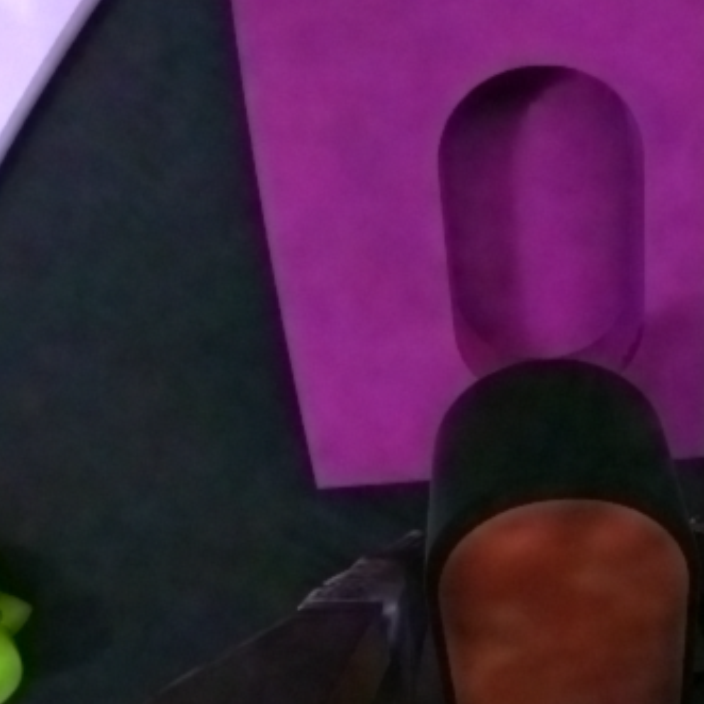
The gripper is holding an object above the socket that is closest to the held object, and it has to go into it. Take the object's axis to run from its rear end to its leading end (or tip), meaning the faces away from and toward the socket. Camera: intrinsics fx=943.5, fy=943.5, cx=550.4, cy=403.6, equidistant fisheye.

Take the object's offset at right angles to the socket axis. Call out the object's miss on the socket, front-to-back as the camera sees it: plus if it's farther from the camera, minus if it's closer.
+34.2 mm

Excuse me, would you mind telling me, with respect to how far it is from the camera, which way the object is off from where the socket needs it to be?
Too far from the camera

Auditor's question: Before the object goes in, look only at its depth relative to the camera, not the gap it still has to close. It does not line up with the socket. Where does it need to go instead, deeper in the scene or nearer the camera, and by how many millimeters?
Nearer the camera, 34.2 mm

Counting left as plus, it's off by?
6.8 mm

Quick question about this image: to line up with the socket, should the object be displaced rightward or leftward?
It should be displaced rightward.
